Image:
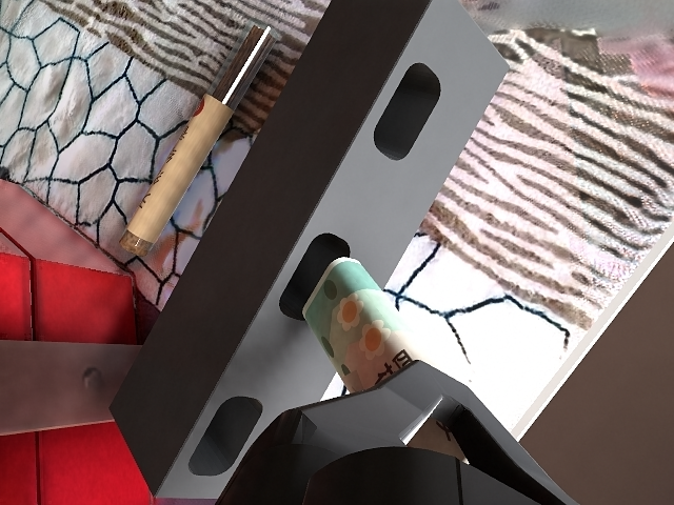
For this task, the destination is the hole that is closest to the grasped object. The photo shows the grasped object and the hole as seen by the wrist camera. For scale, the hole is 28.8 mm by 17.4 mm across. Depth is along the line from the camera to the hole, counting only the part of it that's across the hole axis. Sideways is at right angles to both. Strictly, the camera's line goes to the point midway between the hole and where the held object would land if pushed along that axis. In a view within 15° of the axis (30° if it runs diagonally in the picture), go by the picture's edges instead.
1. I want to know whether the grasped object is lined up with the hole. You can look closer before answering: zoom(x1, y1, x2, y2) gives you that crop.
zoom(190, 115, 580, 505)
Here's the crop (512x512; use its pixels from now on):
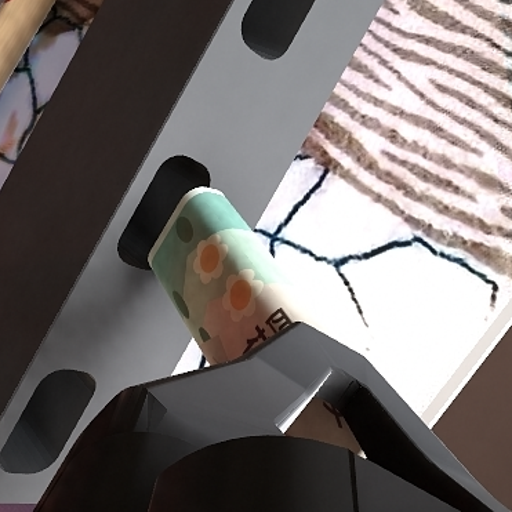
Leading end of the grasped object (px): (184, 227)
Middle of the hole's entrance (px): (165, 213)
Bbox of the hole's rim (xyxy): [117, 155, 210, 270]
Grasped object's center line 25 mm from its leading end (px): (236, 302)
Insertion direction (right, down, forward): [-0.59, -0.37, 0.72]
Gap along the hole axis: 7.8 mm
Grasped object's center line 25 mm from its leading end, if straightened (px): (256, 279)
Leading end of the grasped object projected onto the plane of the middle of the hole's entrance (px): (165, 214)
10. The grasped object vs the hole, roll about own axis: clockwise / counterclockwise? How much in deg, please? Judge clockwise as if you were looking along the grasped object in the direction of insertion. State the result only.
11° counterclockwise
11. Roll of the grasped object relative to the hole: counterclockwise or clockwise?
Counterclockwise
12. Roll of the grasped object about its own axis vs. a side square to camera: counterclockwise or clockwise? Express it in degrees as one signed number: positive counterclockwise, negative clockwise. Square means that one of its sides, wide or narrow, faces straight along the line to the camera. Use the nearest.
33
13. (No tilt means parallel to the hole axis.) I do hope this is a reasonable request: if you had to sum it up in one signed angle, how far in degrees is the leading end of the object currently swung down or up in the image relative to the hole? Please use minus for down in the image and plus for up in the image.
+14°
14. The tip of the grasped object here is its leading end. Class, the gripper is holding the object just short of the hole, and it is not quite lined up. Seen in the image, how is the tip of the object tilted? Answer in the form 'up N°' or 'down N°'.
up 14°
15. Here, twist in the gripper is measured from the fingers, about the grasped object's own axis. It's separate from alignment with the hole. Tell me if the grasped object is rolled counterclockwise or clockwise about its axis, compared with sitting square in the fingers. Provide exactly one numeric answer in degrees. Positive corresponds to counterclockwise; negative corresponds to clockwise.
1
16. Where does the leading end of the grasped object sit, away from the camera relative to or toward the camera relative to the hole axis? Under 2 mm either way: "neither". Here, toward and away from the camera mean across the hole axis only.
neither
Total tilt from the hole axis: 14°
